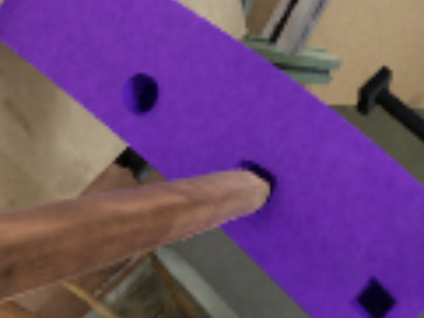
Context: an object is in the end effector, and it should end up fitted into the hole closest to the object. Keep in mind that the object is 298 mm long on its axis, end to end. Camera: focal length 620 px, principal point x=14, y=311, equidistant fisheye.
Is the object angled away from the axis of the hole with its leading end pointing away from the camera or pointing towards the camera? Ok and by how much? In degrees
4° away
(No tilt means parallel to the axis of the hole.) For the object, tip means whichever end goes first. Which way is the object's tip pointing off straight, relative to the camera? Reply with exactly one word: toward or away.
away
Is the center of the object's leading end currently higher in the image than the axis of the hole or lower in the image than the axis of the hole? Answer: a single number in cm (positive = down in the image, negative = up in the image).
0.16
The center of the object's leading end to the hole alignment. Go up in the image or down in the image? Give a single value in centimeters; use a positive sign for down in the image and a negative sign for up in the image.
-0.16
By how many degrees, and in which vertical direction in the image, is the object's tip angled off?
8° up
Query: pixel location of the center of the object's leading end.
x=249, y=190
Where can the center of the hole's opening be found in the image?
x=250, y=185
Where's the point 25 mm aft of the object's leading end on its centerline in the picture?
x=224, y=195
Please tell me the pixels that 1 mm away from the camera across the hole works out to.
2.7
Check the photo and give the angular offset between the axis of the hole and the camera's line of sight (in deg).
21
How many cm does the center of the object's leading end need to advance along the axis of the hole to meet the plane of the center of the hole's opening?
Hard to tell from this far: about 0.00 to 1.50 cm. A closer look would settle it.
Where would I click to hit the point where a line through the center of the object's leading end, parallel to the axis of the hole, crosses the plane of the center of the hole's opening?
x=251, y=190
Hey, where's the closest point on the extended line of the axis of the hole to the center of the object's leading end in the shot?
x=248, y=185
